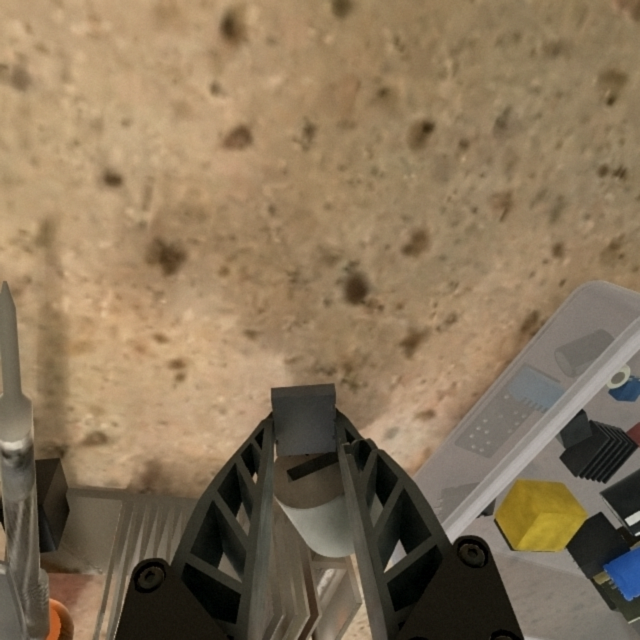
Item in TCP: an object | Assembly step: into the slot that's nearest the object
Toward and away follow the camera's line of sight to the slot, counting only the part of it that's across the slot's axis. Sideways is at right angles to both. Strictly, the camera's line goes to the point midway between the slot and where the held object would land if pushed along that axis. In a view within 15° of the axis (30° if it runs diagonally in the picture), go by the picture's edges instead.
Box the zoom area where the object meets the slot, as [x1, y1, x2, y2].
[240, 350, 380, 490]
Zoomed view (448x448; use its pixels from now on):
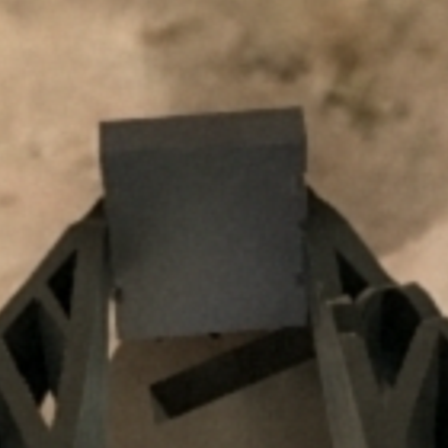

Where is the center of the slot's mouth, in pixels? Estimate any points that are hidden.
(239,367)

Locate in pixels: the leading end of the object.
(211,335)

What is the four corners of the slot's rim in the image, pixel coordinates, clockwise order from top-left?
(147,385), (321,310), (334,348), (155,426)

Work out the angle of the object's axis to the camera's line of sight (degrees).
41.5

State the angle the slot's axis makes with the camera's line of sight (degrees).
44.2

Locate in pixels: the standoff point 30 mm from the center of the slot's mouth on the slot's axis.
(123,169)

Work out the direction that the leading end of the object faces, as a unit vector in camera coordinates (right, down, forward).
[0.02, 0.84, 0.54]

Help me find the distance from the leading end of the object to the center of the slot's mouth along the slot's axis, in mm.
3.2

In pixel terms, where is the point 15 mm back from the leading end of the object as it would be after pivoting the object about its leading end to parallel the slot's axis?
(154,240)

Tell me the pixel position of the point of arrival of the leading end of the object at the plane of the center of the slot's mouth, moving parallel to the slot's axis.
(222,354)

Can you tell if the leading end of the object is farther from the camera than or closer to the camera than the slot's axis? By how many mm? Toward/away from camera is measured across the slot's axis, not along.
2.9 mm farther

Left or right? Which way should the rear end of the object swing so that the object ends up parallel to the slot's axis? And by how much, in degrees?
18.5 degrees left

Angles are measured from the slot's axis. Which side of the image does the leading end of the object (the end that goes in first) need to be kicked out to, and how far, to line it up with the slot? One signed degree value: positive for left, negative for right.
-18.5°

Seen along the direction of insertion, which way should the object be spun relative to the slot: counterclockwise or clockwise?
It should be spun counterclockwise.

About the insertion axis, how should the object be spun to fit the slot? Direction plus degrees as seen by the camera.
CCW 6.3°
